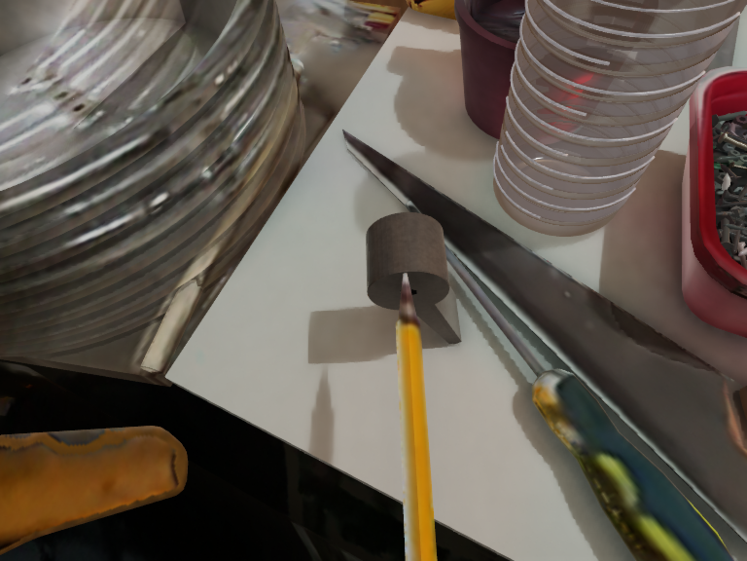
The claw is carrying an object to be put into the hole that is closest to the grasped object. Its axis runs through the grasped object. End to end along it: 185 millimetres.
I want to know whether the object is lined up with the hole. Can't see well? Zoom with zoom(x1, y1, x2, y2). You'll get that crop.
zoom(330, 230, 460, 360)
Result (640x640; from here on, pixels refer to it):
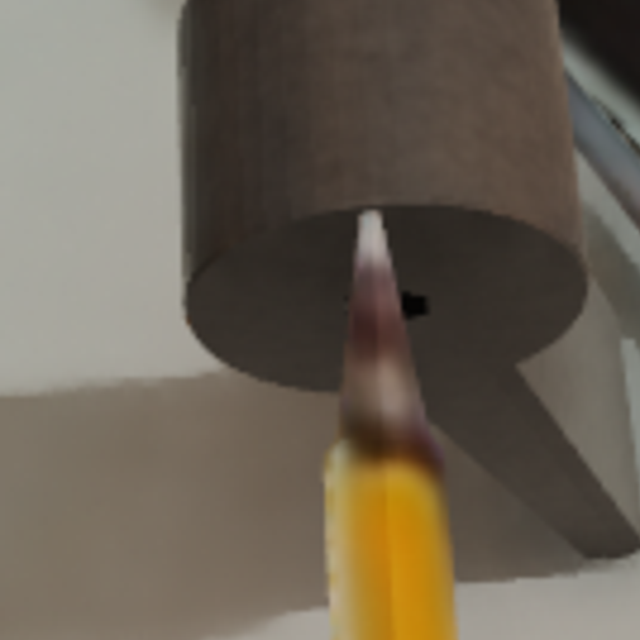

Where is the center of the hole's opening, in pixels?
x=386, y=306

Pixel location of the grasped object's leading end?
x=369, y=215

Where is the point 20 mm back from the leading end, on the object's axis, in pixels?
x=381, y=419

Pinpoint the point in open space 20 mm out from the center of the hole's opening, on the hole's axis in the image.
x=400, y=496

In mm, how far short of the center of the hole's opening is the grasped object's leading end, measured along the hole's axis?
2 mm

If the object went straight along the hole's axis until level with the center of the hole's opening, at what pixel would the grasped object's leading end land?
x=368, y=198

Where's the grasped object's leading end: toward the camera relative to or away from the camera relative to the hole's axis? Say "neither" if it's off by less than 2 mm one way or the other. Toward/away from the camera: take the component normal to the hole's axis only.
Toward

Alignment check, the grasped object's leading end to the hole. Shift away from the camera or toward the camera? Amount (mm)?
21 mm away
